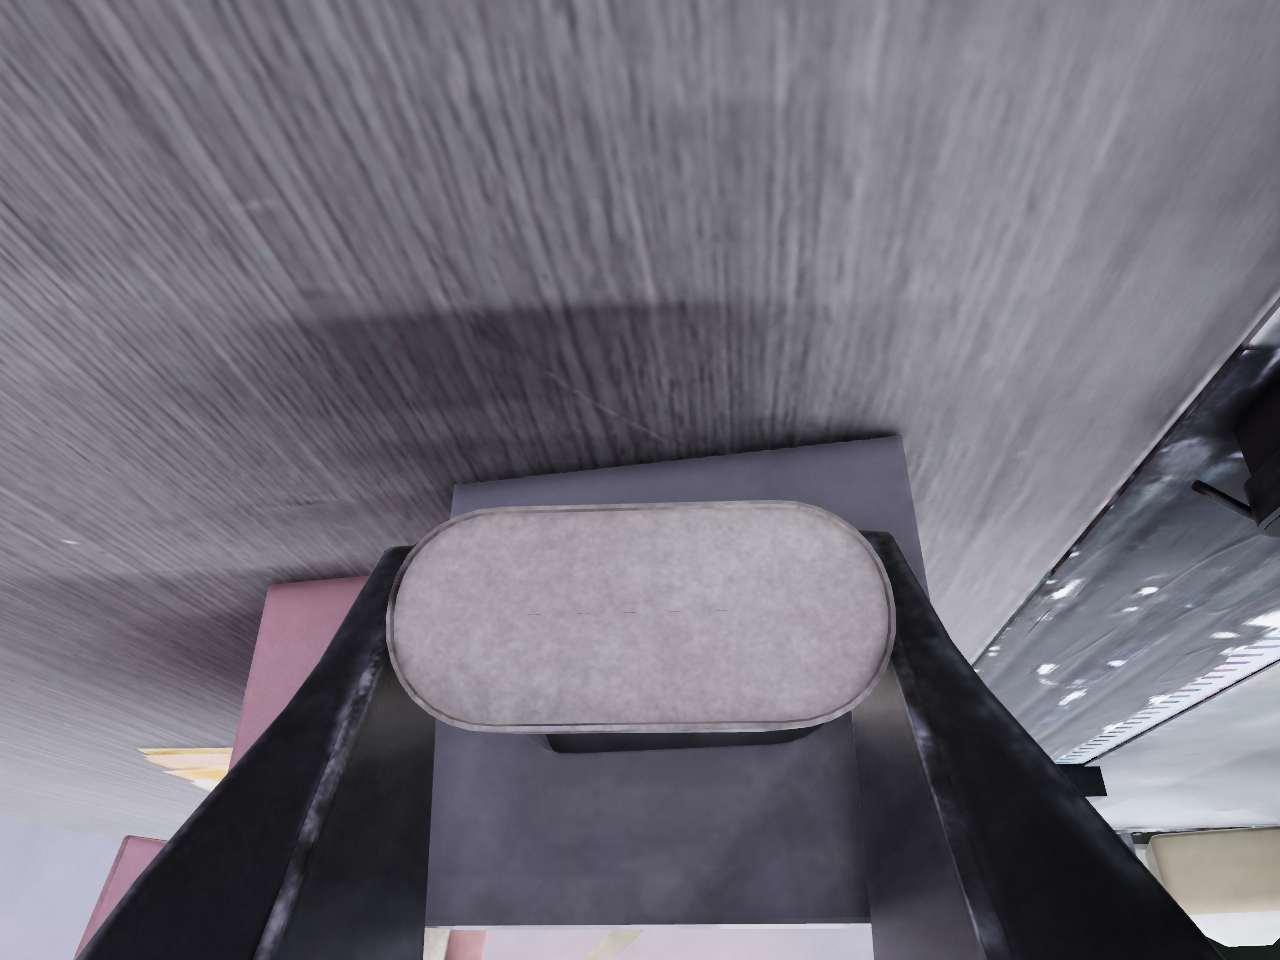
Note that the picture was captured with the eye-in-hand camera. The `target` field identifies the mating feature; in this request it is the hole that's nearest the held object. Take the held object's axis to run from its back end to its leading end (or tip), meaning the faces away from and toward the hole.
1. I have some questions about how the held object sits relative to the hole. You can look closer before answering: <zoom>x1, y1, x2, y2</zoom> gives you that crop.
<zoom>320, 290, 990, 960</zoom>
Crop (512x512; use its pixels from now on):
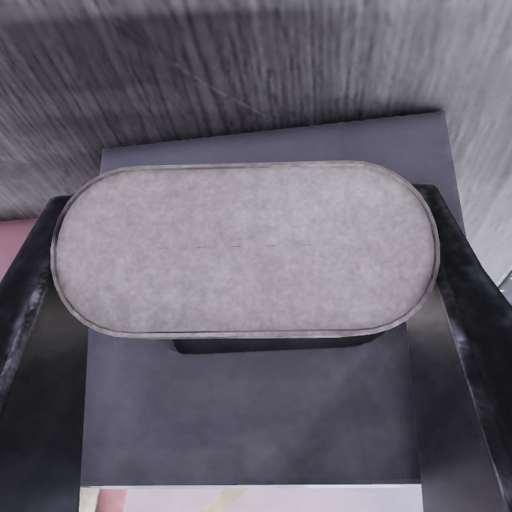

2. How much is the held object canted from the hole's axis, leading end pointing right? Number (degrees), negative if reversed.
-9.1

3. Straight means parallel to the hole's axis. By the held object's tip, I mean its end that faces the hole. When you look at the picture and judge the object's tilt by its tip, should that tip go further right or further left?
The tip should go further right.

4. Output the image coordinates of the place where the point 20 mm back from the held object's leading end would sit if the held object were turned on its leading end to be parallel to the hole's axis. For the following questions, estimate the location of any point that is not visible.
(233, 242)

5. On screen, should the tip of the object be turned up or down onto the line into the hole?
down

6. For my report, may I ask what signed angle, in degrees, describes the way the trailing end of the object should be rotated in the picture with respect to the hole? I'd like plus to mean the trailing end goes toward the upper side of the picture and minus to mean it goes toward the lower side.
+12.2°

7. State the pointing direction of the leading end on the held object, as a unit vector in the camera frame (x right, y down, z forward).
[0.05, 0.29, 0.96]

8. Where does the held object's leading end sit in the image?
(251, 270)

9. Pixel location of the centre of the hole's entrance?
(267, 288)

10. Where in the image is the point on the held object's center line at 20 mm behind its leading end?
(247, 260)

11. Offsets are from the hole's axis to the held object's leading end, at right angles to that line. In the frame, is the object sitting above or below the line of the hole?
Below

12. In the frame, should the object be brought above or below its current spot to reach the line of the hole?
Above

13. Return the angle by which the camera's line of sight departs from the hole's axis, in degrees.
19.6
